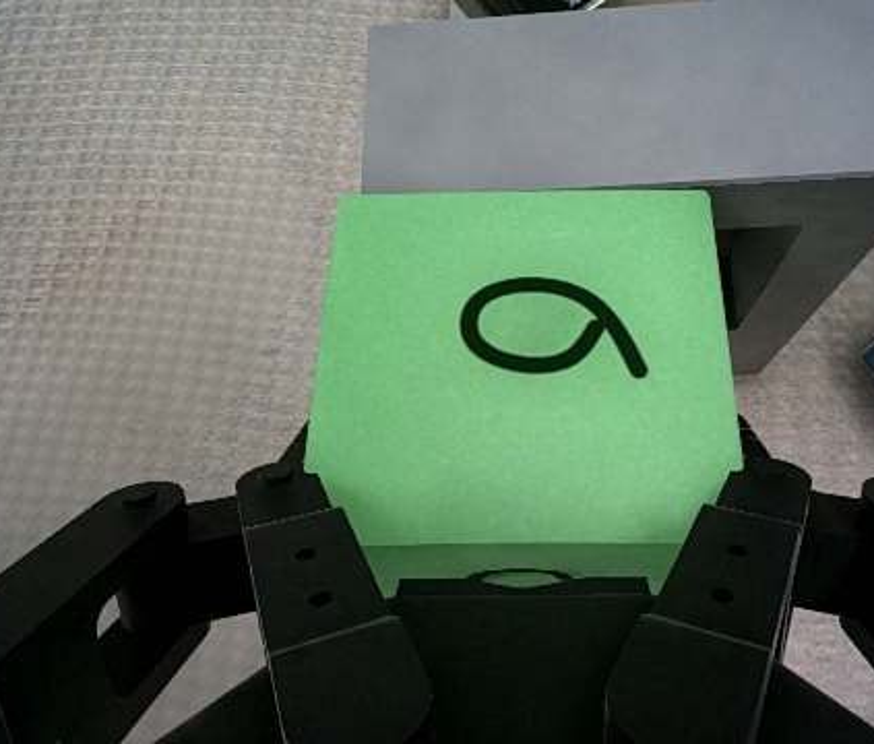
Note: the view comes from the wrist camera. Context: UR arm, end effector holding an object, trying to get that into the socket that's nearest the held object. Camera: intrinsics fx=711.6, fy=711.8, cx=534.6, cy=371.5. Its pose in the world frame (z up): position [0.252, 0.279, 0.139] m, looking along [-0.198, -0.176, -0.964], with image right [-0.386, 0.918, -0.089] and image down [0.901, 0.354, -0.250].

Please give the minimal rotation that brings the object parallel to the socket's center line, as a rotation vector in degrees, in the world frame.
[-4, 10, 0]
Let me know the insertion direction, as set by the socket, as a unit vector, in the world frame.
[-0.91, -0.41, 0.00]
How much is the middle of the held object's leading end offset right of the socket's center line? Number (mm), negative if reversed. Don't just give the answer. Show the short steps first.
Leading end at (525, 285), socket at (621, 294)
Gap along the axis ≈ 6.5 mm
Pushed straight in, it lands at (524, 259)
Its miss has a component of 95.3 px left
Scale that way ≈ 3.96 px/mm
Offset = 95.3 / 3.96 = 24.1 mm
So: -24.1
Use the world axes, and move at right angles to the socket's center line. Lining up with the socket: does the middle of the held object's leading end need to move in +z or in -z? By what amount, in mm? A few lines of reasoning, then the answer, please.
Move right ≈ 24.1 mm, along [-0.41, 0.91, -0.02]
Move away from the camera ≈ 26.0 mm, along [0.01, -0.02, -1.00]
z: 24.1 × -0.02 + 26.0 × -1.0 = -26.5 mm
So: -z, 26.5 mm
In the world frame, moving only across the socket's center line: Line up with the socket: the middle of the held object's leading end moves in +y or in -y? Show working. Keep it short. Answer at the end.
Move right ≈ 24.1 mm, along [-0.41, 0.91, -0.02]
Move away from the camera ≈ 26.0 mm, along [0.01, -0.02, -1.00]
y: 24.1 × 0.91 + 26.0 × -0.02 = 21.4 mm
So: +y
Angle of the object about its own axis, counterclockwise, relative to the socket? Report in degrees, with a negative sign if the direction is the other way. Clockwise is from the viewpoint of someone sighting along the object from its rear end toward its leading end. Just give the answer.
-5
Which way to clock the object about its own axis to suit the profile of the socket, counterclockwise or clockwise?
Counterclockwise
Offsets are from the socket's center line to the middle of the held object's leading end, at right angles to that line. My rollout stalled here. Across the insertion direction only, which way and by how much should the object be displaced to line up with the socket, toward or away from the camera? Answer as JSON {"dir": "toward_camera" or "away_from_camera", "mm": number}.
{"dir": "away_from_camera", "mm": 26.0}
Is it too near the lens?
Yes
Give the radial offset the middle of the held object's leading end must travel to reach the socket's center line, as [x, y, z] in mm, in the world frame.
[-9.6, 21.5, -26.4]
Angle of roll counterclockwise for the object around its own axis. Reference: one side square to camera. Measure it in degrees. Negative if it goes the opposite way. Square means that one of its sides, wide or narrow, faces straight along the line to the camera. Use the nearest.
1
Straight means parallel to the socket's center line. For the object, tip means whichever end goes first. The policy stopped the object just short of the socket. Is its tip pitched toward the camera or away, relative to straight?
Its tip is pitched away from the camera.
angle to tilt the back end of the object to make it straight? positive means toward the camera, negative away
-11°
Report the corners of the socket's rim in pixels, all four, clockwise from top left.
(456, 243), (805, 224), (738, 330), (499, 340)
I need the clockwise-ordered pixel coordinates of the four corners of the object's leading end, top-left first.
(335, 186), (709, 185), (654, 352), (398, 353)
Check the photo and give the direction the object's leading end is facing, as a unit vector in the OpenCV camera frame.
[0.00, -0.90, 0.43]
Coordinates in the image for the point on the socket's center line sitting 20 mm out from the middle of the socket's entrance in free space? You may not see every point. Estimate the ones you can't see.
(625, 365)
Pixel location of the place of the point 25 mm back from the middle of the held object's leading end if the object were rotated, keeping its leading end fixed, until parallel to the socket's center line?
(526, 389)
